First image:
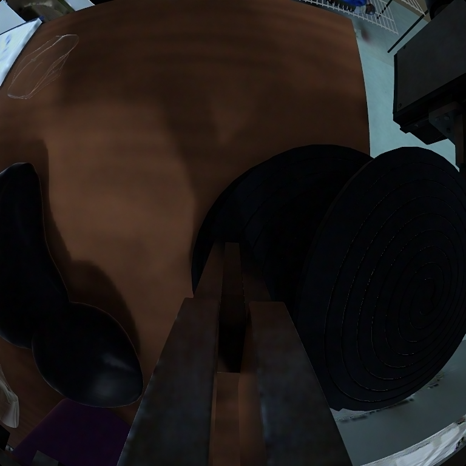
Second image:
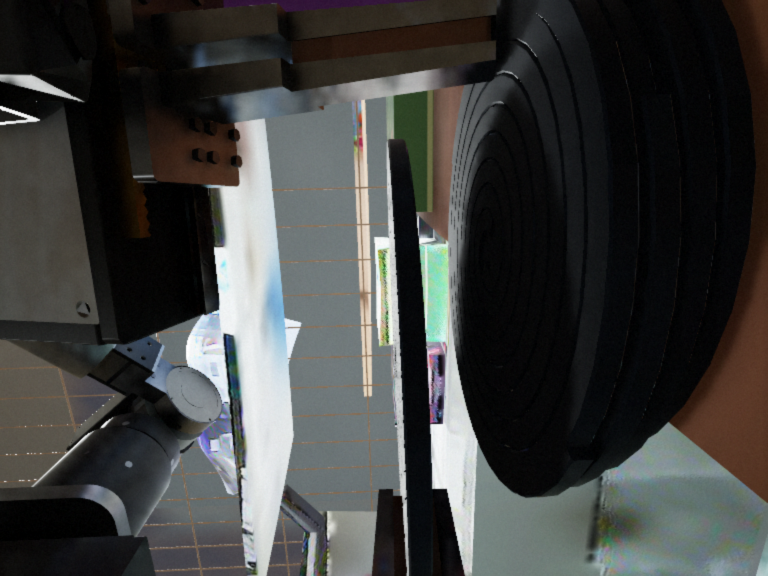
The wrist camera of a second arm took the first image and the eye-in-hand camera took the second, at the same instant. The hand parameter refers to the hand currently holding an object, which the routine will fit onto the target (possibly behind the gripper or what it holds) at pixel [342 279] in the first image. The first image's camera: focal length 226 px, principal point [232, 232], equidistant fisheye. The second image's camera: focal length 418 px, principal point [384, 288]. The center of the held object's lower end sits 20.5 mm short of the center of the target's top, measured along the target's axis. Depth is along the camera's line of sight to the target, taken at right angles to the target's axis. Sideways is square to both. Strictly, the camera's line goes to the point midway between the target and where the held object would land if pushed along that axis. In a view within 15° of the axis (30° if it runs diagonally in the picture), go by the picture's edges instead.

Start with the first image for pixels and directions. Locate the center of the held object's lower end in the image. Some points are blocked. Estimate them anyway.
[421, 294]
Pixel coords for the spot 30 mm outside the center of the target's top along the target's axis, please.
[385, 299]
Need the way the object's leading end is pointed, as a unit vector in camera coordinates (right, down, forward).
[-0.04, -0.06, 1.00]
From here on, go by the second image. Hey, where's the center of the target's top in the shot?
[485, 249]
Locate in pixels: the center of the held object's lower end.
[409, 357]
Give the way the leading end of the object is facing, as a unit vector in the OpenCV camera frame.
[1.00, -0.04, -0.01]
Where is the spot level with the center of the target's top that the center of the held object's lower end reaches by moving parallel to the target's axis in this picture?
[480, 354]
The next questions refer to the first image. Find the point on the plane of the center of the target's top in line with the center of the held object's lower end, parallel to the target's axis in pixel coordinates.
[393, 284]
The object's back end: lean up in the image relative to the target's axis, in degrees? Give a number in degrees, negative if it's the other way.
-1
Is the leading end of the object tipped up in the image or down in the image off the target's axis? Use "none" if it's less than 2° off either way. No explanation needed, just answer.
none
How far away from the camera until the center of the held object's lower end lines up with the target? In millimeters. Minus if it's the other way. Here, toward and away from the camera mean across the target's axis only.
-30.3
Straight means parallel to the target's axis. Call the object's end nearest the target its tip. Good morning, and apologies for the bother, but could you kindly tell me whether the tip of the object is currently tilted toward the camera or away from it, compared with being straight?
Toward
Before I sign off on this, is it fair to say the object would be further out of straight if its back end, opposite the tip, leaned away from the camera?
Yes
